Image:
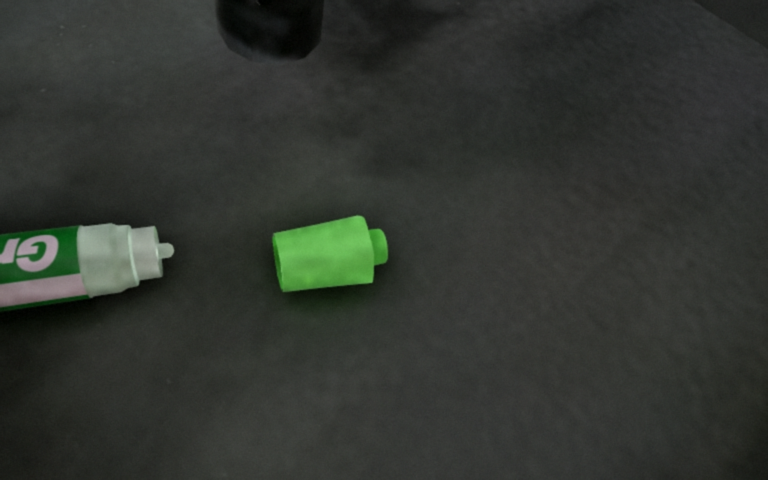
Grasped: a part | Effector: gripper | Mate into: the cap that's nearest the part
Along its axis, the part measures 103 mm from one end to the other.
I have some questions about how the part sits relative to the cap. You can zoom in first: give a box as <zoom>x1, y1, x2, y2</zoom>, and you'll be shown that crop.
<zoom>0, 60, 380, 440</zoom>
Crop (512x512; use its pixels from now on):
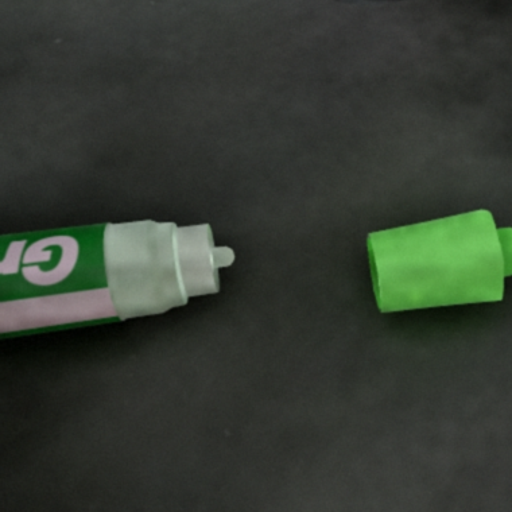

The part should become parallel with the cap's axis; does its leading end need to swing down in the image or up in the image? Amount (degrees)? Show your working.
Leading end at [234, 255]
30 mm back along its center line: [53, 278]
If it were straight, that would be at [55, 281]
The difference has a component of 2.9 px up in the image
At about 5.7 px/mm, that's 2.9 / 5.7 = 0.5 mm
Its tail end leans asin(0.5 / 30) = 1° that way, so its leading end points down in the image
So: 1° up

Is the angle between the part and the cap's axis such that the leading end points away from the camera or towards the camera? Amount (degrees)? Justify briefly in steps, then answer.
Leading end at [234, 255]
30 mm back along its center line: [53, 278]
If it were straight, that would be at [55, 281]
The difference has a component of 1.2 px towards the camera
At about 1.84 px/mm, that's 1.2 / 1.84 = 0.7 mm
Its tail end leans asin(0.7 / 30) = 1° that way, so its leading end points away from the camera
So: 1° away

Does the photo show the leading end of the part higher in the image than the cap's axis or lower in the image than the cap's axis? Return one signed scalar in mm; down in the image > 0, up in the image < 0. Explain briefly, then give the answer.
Leading end at [234, 255], cap at [374, 273]
Gap along the axis ≈ 24.4 mm
Pushed straight in, it lands at [365, 235]
Its miss has a component of 38.3 px up in the image
Scale that way ≈ 5.21 px/mm
Offset = 38.3 / 5.21 = 7.4 mm
So: -7.4

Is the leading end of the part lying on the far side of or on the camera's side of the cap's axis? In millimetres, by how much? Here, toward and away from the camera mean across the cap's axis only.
Unclear from this view: somewhere between 1.0 mm to the camera's side and 12.0 mm to the far side. A closer look or another angle would help.
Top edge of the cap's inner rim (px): [368, 237]
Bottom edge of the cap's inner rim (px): [379, 309]
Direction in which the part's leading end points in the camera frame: [0.95, -0.13, 0.29]
